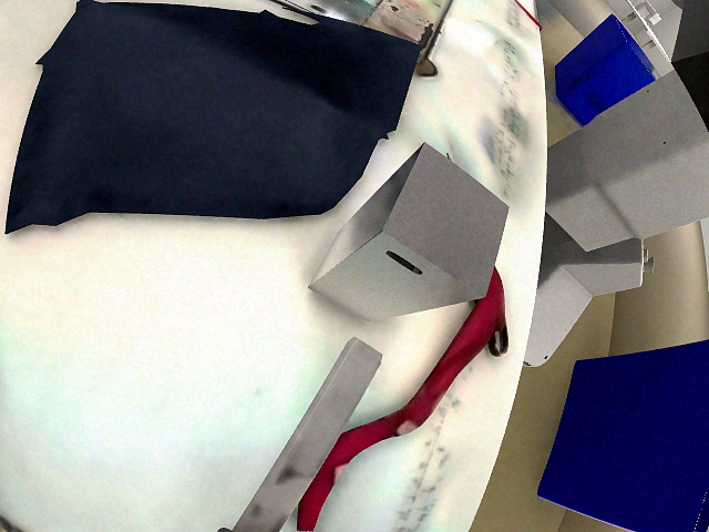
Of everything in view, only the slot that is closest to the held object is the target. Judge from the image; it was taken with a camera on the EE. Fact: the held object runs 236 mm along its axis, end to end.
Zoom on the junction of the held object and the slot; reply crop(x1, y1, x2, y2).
crop(230, 170, 540, 480)
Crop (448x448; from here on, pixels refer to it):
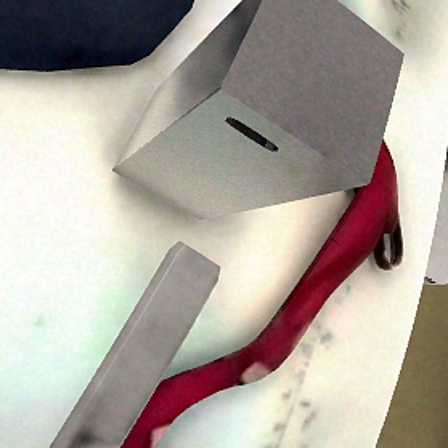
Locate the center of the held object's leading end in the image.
[200, 254]
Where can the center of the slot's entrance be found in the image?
[252, 134]
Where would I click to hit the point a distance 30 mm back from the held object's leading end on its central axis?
[119, 392]
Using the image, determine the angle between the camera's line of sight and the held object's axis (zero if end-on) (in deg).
79°
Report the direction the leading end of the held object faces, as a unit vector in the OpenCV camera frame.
[0.49, -0.79, 0.36]
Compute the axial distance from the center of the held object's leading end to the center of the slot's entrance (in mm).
27 mm
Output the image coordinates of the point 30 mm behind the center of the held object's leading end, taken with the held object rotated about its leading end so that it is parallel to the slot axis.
[131, 398]
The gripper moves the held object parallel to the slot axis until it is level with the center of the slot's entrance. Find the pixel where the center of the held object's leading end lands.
[252, 136]
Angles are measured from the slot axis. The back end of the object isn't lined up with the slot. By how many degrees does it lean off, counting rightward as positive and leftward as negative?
-5°
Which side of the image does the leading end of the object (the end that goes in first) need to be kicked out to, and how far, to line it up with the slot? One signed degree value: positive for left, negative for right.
5°
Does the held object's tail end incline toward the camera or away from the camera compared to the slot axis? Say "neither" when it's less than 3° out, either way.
neither
